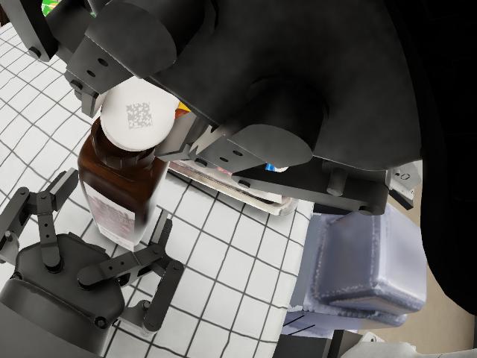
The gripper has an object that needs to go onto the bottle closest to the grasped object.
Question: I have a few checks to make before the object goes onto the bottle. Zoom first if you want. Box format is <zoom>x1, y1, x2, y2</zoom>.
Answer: <zoom>50, 30, 210, 190</zoom>
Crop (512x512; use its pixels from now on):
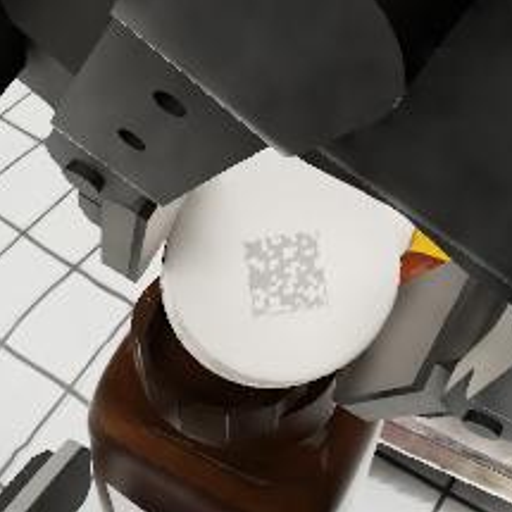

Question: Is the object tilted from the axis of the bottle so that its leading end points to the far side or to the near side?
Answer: far side

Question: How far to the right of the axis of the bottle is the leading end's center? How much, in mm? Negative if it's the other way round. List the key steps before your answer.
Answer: Leading end at (273, 272), bottle at (228, 335)
Gap along the axis ≈ 12.0 mm
Pushed straight on, it lands at (268, 315)
Its miss has a component of 38.1 px right
Scale that way ≈ 5.47 px/mm
Offset = 38.1 / 5.47 = 7.0 mm
So: 7.0

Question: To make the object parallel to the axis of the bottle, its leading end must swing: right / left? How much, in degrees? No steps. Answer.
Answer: 7 degrees right

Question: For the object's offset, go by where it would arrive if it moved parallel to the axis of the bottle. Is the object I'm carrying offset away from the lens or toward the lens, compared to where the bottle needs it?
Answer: It's offset away from the lens.

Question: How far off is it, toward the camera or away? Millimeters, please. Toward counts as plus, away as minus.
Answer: -4.7 mm

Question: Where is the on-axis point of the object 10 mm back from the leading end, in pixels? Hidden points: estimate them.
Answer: (284, 263)

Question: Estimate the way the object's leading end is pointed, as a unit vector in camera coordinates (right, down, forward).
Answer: [-0.55, -0.09, 0.83]

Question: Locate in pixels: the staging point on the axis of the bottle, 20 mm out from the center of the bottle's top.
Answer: (232, 259)

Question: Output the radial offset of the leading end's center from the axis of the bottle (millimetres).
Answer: 8.4
